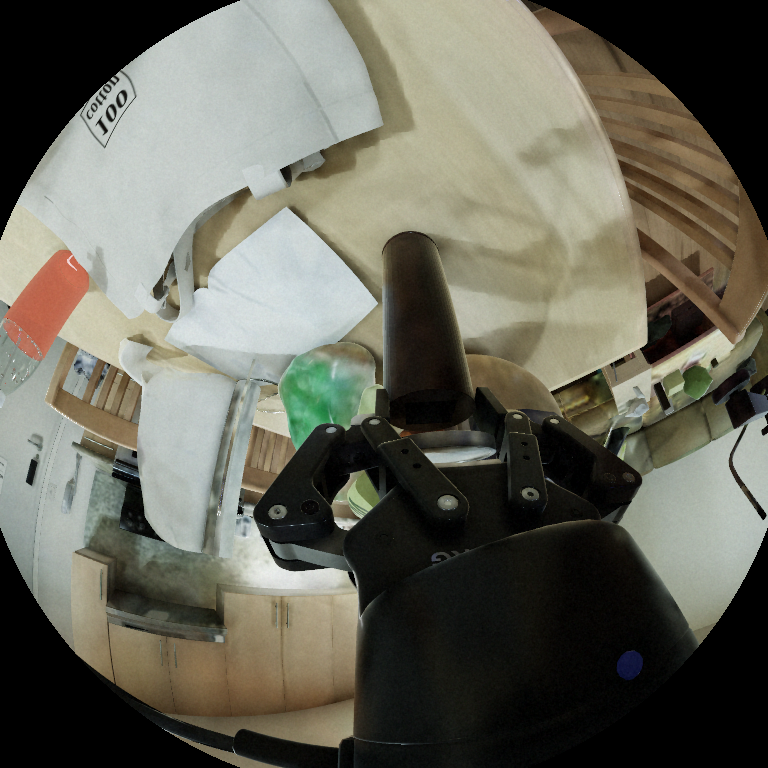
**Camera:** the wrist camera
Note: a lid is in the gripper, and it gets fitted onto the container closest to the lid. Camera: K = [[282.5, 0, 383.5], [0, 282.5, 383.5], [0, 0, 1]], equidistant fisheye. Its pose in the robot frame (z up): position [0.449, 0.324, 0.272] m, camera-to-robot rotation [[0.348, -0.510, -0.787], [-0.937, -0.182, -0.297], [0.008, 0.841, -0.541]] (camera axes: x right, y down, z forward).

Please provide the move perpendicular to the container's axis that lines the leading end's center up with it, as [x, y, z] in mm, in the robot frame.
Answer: [-10.2, -1.3, 0.0]
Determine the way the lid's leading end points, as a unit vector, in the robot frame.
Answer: [0.13, 0.04, -0.99]
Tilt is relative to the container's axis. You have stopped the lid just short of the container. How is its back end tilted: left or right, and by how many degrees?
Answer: Left, 1.9°
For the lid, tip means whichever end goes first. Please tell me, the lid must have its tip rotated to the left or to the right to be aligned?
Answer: To the left.
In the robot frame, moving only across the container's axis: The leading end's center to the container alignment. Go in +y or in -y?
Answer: -y
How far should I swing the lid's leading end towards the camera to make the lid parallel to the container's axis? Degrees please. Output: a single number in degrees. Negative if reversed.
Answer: -7.6
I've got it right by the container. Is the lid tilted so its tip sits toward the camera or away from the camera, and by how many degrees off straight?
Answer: Tip toward the camera, 7.6°
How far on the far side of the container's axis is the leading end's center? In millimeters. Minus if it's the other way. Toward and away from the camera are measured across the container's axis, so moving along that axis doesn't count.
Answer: -9.3
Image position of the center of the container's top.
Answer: (430, 413)
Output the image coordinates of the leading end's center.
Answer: (440, 444)
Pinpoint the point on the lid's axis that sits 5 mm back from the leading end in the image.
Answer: (441, 454)
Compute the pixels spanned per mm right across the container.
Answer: 1.7
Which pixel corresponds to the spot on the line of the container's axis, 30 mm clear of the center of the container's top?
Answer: (434, 462)
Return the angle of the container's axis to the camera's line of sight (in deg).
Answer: 63.7
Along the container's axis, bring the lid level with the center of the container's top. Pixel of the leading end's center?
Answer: (436, 405)
